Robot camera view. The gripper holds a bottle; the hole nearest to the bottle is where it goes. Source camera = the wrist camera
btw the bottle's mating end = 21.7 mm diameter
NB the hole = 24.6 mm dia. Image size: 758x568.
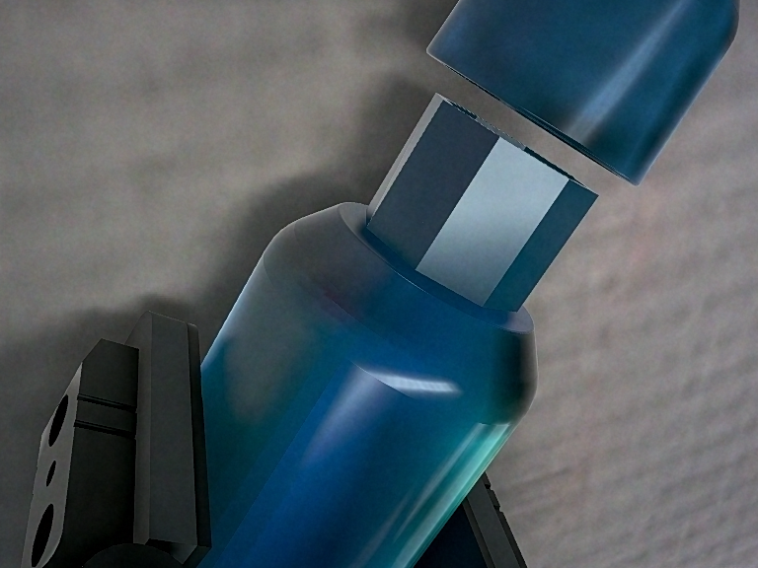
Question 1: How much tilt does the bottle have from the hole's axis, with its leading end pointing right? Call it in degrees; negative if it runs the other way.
-1
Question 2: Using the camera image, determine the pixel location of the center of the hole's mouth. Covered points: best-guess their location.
(530, 119)
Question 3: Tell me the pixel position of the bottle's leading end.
(515, 142)
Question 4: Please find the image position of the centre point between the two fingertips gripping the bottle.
(284, 421)
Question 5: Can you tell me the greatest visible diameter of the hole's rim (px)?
214 px
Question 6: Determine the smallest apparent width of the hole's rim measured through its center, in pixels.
3 px
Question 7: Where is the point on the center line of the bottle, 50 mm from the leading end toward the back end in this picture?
(316, 452)
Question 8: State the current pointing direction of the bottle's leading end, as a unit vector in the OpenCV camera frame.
[0.50, -0.82, -0.28]
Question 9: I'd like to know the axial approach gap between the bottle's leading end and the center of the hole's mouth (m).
0.0031 m
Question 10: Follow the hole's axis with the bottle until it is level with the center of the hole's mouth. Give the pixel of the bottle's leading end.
(530, 119)
